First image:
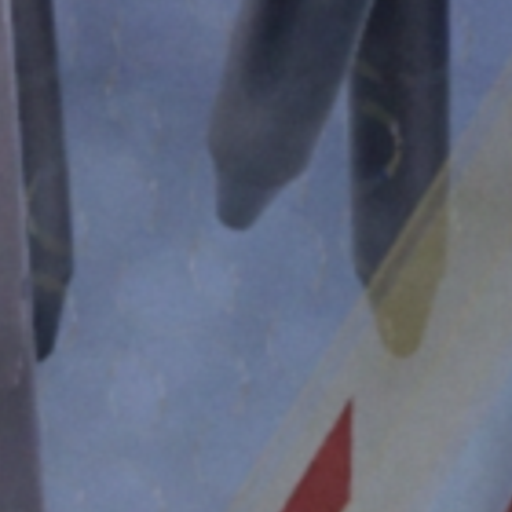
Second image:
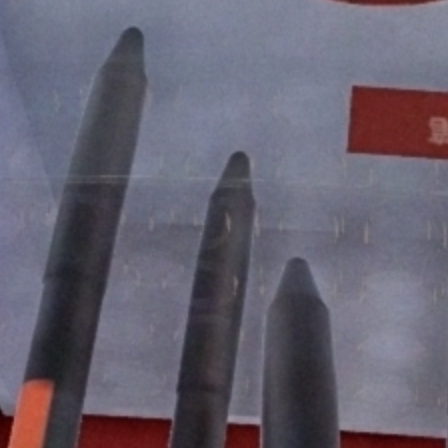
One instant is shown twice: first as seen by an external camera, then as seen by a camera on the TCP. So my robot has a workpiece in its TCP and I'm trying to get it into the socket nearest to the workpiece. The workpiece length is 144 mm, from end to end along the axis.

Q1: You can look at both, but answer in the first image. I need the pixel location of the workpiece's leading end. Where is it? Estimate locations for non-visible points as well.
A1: (234, 219)

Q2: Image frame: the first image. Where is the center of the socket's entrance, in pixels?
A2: (258, 255)

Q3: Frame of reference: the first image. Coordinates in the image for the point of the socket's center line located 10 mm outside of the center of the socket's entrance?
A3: (260, 179)

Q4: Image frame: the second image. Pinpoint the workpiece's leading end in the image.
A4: (296, 262)

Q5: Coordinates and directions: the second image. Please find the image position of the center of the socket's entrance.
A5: (296, 233)

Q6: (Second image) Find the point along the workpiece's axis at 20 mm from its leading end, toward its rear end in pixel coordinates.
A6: (298, 350)

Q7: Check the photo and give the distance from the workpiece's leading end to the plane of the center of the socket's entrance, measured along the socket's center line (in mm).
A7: 4.0

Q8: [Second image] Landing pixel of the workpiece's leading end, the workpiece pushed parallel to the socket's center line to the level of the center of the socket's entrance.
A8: (298, 242)

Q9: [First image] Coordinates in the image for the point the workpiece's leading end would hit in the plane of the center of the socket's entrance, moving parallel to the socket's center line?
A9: (233, 248)

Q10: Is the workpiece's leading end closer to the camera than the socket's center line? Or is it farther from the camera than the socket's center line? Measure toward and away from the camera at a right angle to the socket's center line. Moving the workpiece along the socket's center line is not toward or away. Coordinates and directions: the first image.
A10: farther

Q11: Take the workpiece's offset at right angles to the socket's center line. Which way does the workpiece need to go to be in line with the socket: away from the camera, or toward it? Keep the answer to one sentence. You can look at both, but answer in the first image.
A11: It needs to go toward the camera.

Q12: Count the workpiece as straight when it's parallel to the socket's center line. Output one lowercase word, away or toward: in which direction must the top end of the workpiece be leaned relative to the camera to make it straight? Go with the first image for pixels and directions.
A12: away

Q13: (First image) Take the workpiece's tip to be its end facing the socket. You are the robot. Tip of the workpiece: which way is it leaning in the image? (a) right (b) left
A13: b

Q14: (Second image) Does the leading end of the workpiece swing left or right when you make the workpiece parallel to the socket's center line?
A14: right
